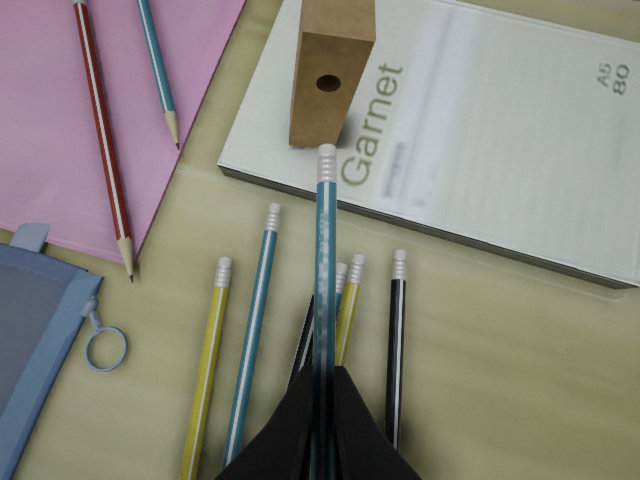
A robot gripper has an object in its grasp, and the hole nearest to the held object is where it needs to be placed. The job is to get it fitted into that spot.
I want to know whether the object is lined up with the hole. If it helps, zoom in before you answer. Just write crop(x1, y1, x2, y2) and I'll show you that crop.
crop(260, 40, 470, 250)
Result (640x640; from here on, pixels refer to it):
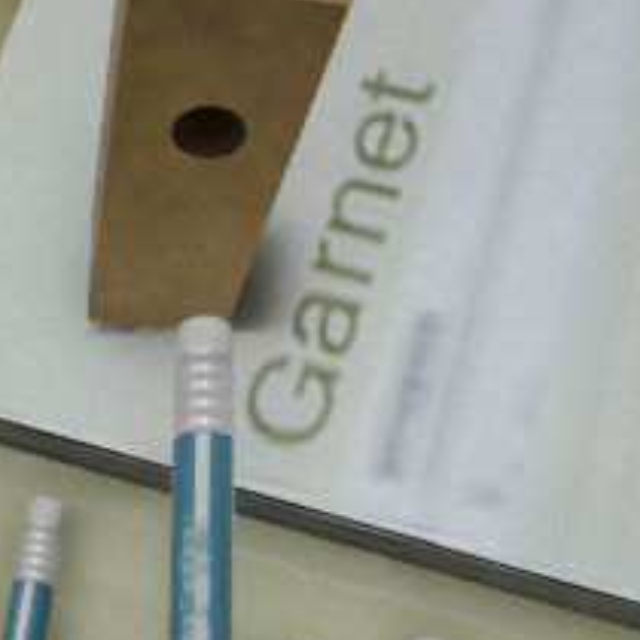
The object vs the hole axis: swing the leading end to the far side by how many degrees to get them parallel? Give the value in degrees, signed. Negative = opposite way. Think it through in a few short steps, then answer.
Leading end at (205, 326)
30 mm back along its center line: (201, 563)
If it were straight, that would be at (202, 564)
The difference has a component of 0.5 px to the near side
At about 2.45 px/mm, that's 0.5 / 2.45 = 0.2 mm
Its rear end leans asin(0.2 / 30) = 0° that way
Final answer: 0
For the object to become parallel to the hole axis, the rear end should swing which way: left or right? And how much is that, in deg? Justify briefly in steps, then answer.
Leading end at (205, 326)
30 mm back along its center line: (201, 563)
If it were straight, that would be at (202, 564)
The difference has a component of 0.7 px left
At about 8.76 px/mm, that's 0.7 / 8.76 = 0.1 mm
Its rear end leans asin(0.1 / 30) = 0° that way
Final answer: 0°
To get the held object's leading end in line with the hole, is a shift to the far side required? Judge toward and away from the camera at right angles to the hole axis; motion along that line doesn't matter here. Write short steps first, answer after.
Leading end at (205, 326), hole at (209, 133)
Gap along the axis ≈ 21.8 mm
Pushed straight in, it lands at (207, 169)
Its miss has a component of 36.2 px to the far side
Scale that way ≈ 5.48 px/mm
Offset = 36.2 / 5.48 = 6.6 mm
Final answer: no
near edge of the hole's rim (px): (209, 105)
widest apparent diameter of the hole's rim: 75 px
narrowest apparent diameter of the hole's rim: 52 px
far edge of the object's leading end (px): (205, 339)
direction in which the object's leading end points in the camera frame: [0.02, -0.97, 0.24]
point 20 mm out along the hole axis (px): (207, 282)
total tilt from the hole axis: 0°
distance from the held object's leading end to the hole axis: 6.6 mm
